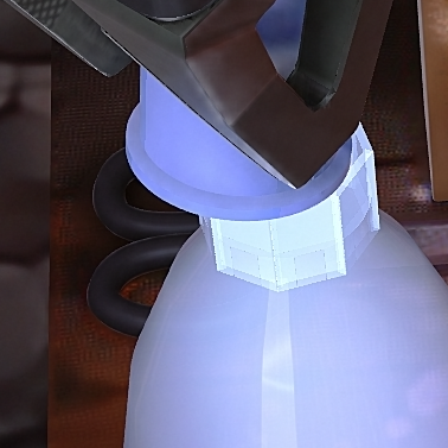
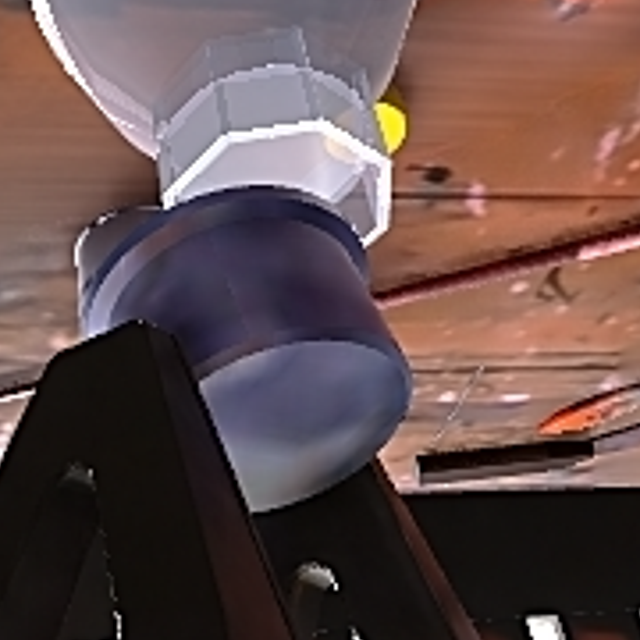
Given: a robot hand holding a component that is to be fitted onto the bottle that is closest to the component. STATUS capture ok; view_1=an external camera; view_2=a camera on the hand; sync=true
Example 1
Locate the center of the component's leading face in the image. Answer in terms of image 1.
(238, 148)
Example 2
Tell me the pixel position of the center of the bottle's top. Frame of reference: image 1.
(281, 149)
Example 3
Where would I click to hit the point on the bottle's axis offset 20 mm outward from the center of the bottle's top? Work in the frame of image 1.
(270, 48)
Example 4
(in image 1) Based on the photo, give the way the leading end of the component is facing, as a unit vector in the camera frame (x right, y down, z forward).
[-0.07, 0.81, 0.59]
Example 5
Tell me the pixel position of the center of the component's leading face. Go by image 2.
(226, 299)
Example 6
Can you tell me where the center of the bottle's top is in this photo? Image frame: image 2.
(278, 213)
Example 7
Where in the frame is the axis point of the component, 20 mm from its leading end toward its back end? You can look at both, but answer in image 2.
(279, 434)
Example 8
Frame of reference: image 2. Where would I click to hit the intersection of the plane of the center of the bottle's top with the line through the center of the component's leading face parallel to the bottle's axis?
(219, 253)
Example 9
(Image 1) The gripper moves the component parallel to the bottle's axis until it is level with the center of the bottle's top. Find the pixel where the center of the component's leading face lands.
(242, 184)
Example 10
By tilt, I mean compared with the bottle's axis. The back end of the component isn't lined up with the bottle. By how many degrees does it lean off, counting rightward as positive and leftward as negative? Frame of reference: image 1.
+9°
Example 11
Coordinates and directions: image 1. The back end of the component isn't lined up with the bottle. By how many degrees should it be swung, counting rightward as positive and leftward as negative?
-9°
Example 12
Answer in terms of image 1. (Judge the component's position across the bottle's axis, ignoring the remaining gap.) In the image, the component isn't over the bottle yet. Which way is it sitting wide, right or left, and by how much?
Left, 6 mm
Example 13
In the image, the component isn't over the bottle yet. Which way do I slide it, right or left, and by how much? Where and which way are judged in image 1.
Right, 6 mm
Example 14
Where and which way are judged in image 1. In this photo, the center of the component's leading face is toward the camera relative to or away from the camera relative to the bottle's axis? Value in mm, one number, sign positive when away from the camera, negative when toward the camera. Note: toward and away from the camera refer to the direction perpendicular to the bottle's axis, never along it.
-7
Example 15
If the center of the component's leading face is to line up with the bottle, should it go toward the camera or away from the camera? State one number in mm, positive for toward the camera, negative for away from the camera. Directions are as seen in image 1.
-7
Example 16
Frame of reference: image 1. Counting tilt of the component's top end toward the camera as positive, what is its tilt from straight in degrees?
-4°
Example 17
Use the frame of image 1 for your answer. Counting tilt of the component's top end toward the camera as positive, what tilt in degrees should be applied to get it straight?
4°
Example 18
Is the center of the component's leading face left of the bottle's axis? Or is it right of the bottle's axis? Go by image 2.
Left
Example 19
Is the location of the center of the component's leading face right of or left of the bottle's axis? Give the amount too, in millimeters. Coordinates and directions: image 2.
Left, 8 mm
